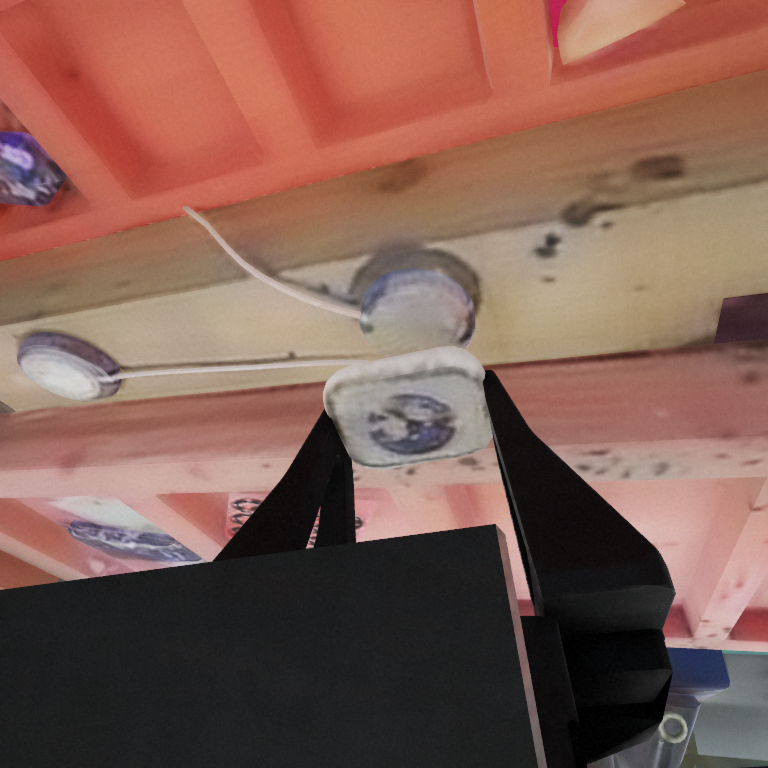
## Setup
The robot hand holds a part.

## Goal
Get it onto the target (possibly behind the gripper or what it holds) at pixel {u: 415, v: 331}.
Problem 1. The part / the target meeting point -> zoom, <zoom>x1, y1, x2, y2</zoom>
<zoom>280, 260, 550, 530</zoom>
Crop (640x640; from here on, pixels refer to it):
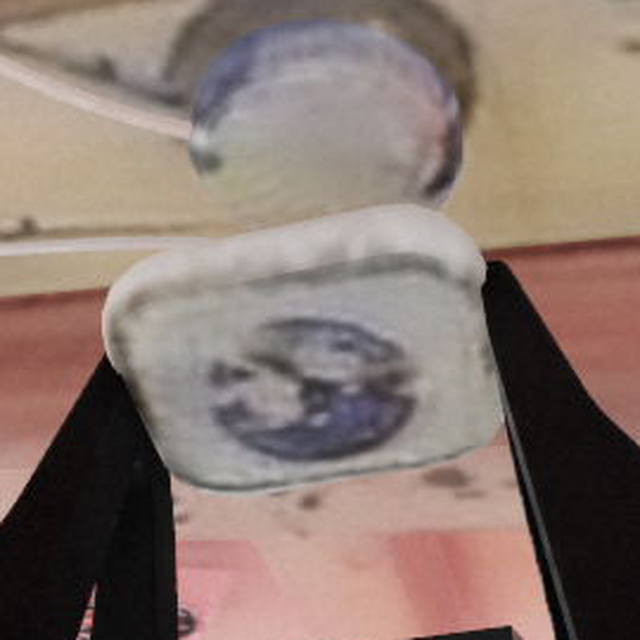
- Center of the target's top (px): (320, 168)
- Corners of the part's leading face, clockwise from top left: (98, 258), (454, 182), (502, 394), (190, 449)
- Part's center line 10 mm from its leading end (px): (310, 387)
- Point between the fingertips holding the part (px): (309, 333)
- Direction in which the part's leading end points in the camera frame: [0.02, -0.68, 0.74]
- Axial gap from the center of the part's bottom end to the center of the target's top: 18.9 mm
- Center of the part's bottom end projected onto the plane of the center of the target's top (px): (321, 214)
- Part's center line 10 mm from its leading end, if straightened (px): (302, 396)
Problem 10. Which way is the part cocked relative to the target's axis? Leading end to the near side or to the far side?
Far side
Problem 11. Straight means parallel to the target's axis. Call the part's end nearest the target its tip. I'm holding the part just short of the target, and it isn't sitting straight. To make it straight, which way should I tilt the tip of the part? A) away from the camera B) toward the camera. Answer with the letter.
B
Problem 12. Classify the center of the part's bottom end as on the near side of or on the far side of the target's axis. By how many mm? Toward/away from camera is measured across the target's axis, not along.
9.0 mm to the far side
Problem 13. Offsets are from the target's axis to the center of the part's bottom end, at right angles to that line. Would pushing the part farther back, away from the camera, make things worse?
Yes
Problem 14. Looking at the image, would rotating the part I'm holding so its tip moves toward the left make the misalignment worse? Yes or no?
Yes
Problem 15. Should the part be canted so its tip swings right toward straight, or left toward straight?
Right
